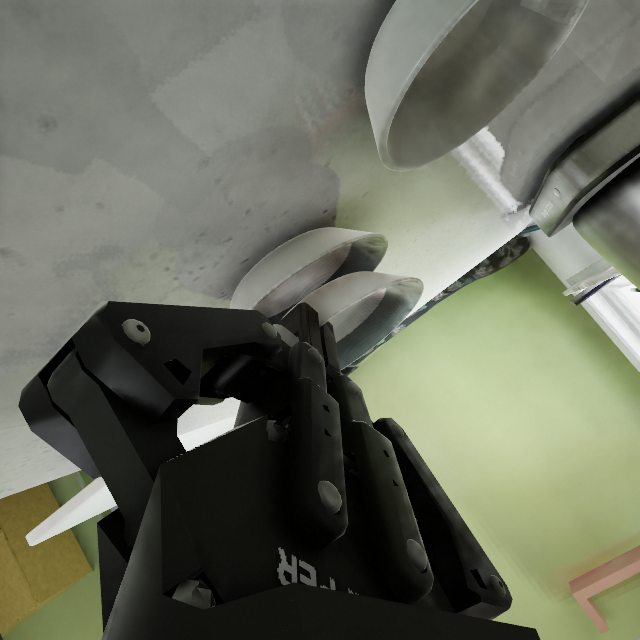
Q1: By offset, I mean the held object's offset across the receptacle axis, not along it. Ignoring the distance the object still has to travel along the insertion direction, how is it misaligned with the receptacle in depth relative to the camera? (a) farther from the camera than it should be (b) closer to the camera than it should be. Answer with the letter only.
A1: a

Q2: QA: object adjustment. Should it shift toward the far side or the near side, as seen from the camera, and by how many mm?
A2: Near side, 3.8 mm

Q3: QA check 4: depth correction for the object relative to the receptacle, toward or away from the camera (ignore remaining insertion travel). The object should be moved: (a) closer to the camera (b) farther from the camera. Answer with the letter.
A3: a

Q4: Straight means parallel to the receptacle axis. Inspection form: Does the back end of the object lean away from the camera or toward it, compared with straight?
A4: The back end leans 6° toward the camera.

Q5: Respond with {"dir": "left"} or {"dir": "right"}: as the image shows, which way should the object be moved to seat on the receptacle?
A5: {"dir": "left"}

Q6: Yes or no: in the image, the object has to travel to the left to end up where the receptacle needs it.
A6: Yes

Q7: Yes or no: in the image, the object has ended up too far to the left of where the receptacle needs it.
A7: No
